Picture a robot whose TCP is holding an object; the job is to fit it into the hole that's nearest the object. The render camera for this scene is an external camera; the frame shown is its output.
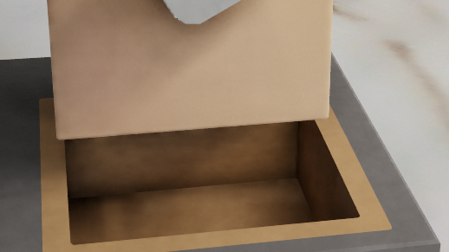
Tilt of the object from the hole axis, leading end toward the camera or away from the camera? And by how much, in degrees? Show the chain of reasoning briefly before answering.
If it were straight, the object would be seen about 64° from end-on
It's seen about 63° from end-on
Its tail end leans 64 - 63 = 1° toward the camera, so its leading end points away from the camera
Answer: away, 1°

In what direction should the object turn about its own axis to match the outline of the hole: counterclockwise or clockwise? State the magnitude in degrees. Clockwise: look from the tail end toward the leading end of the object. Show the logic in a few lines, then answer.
Across its leading end, its midline runs from (57, 77) to (306, 60)
Matched to the hole, that would run from (57, 79) to (305, 58)
So it's rolled about 2° clockwise
Answer: counterclockwise, 2°

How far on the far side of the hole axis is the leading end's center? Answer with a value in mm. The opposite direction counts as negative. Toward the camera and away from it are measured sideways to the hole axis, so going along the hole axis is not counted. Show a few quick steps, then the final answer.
Leading end at (184, 68), hole at (199, 157)
Gap along the axis ≈ 15.9 mm
Pushed straight in, it lands at (184, 126)
Its miss has a component of 31.1 px away from the camera
Scale that way ≈ 2.02 px/mm
Offset = 31.1 / 2.02 = 15.4 mm
Answer: 15.4

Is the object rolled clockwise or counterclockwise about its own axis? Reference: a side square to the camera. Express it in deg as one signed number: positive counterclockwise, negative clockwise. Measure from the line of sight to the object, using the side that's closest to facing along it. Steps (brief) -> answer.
Across its leading end, its midline runs from (57, 77) to (306, 60)
Square to the camera, that would run from (58, 73) to (307, 64)
So it's rolled about 4° counterclockwise
Answer: 4

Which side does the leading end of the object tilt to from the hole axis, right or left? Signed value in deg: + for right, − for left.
1

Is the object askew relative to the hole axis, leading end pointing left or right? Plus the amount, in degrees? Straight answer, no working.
right, 1°

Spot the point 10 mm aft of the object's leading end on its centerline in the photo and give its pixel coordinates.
(183, 31)

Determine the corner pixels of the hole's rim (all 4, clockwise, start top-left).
(59, 106), (300, 89), (361, 217), (71, 245)

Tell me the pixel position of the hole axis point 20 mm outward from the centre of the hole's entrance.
(199, 81)

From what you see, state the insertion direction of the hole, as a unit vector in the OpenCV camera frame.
[-0.04, 0.92, 0.38]

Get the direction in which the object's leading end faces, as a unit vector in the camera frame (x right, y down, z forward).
[-0.02, 0.91, 0.40]

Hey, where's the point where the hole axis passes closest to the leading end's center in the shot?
(199, 97)

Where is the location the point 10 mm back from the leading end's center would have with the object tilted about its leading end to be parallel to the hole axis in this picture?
(184, 31)
